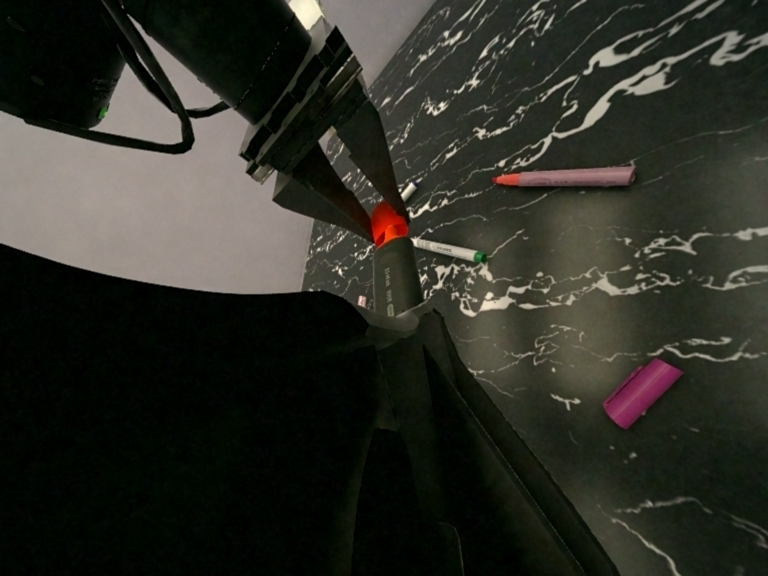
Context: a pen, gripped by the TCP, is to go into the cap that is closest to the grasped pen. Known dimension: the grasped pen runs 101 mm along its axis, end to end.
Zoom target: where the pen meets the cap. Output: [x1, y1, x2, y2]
[320, 180, 420, 280]
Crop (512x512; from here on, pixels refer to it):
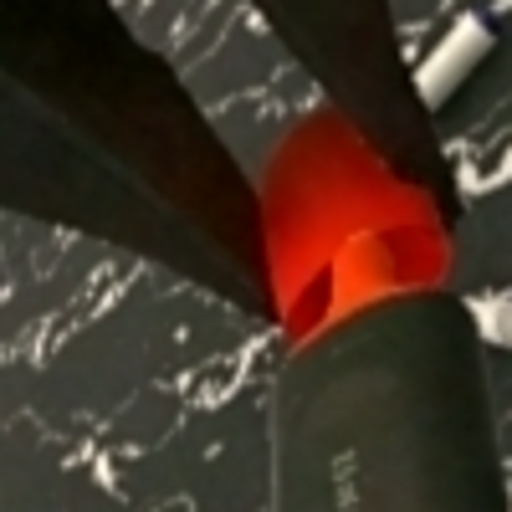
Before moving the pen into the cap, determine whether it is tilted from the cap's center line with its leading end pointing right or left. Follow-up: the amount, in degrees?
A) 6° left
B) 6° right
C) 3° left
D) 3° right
B
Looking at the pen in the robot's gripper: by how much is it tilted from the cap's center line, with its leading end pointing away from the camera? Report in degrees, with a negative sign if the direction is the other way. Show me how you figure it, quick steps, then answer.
If it were straight, the pen would be seen about 41° from end-on
It's seen about 34° from end-on
Its rear end leans 41 - 34 = 7° closer to the camera, so its leading end points farther from the camera
So: +7
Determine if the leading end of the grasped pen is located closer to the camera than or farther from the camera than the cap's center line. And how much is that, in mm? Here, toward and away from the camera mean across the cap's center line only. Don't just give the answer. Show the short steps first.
Leading end at [360, 234], cap at [365, 292]
Gap along the axis ≈ 1.2 mm
Pushed straight in, it lands at [358, 228]
Its miss has a component of 63.2 px closer to the camera
Scale that way ≈ 5.48 px/mm
Offset = 63.2 / 5.48 = 11.5 mm
So: Closer, 11.5 mm
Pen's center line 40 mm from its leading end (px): [380, 442]
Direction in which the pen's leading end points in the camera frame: [-0.04, -0.75, 0.66]
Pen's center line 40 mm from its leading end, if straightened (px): [428, 464]
